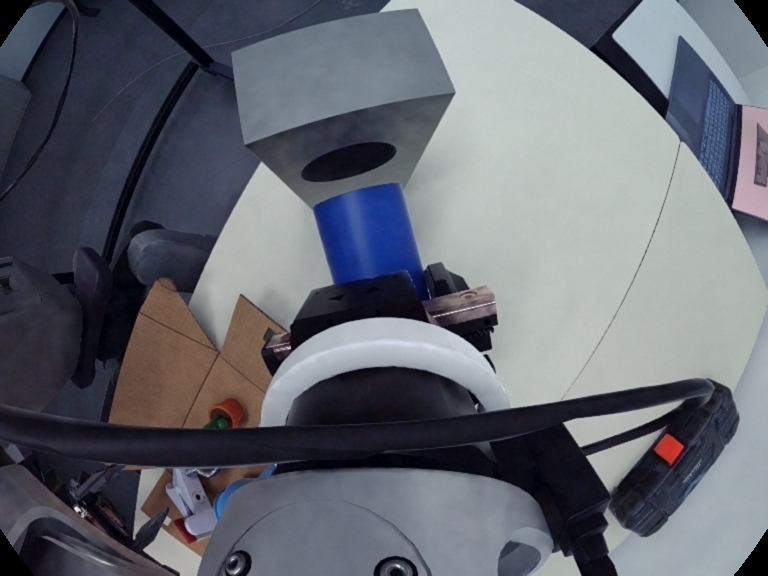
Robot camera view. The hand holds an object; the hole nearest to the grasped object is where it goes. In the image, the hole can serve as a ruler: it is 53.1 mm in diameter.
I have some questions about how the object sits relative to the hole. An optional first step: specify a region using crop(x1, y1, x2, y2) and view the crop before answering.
crop(270, 90, 470, 290)
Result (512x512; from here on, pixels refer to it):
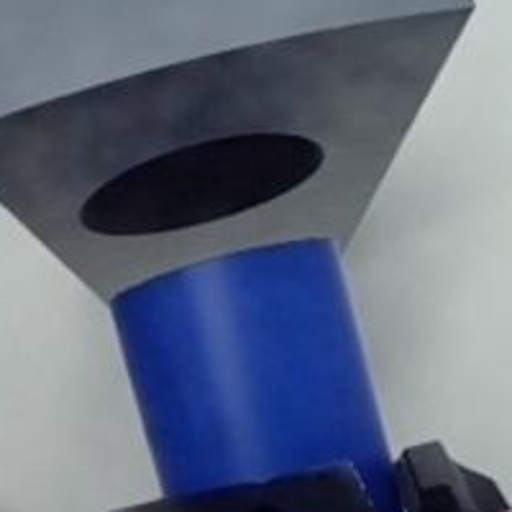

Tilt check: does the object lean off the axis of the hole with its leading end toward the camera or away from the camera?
toward

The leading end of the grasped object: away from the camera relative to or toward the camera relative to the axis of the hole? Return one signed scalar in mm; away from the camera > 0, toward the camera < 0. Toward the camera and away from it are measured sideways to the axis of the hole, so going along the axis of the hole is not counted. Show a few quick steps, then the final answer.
Leading end at (222, 272), hole at (202, 189)
Gap along the axis ≈ 17.9 mm
Pushed straight in, it lands at (201, 196)
Its miss has a component of 6.5 px away from the camera
Scale that way ≈ 1.42 px/mm
Offset = 6.5 / 1.42 = 4.6 mm
Answer: 4.6

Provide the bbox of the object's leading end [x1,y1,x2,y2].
[108, 238, 336, 305]

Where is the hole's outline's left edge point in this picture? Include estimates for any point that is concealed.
(82, 225)

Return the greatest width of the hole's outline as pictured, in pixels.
252 px

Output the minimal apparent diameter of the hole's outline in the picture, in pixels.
79 px

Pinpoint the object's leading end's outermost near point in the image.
(217, 256)

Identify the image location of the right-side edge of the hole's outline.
(324, 157)

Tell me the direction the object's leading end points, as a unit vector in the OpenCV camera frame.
[-0.25, -0.95, -0.18]

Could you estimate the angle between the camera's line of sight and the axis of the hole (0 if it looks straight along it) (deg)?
72°

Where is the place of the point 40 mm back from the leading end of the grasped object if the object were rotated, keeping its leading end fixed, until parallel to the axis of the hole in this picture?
(272, 452)
